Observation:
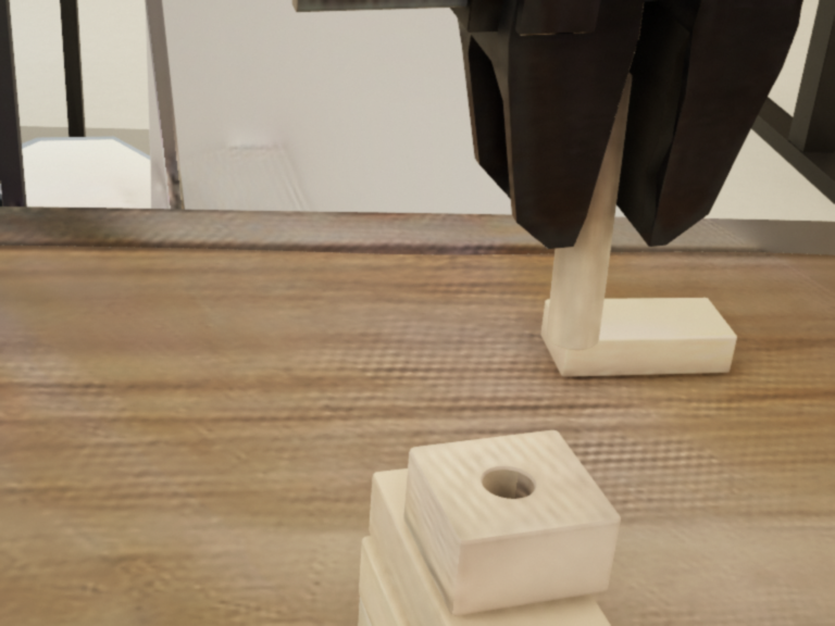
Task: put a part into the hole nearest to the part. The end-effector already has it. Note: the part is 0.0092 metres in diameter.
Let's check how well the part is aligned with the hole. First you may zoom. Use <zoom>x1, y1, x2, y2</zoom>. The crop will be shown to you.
<zoom>270, 80, 750, 560</zoom>
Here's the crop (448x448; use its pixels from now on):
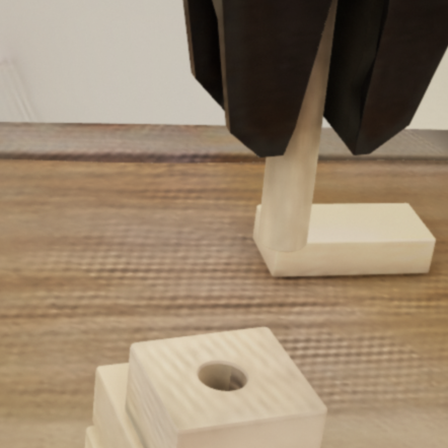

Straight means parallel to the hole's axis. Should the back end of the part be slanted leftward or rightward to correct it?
It should be slanted rightward.

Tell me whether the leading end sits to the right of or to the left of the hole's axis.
Right

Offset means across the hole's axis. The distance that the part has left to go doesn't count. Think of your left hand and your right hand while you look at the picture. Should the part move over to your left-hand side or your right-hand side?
It should move over to the left-hand side.

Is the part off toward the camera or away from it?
away

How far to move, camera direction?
8.1 mm toward the camera.
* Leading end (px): [282, 240]
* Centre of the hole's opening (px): [222, 374]
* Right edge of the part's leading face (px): [306, 243]
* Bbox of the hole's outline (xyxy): [198, 359, 247, 389]
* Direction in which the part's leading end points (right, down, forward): [-0.04, 0.89, 0.46]

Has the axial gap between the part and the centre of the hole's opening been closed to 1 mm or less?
No
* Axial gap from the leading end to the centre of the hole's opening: 26.2 mm
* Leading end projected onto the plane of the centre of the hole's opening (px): [265, 356]
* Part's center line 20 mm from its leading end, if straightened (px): [296, 143]
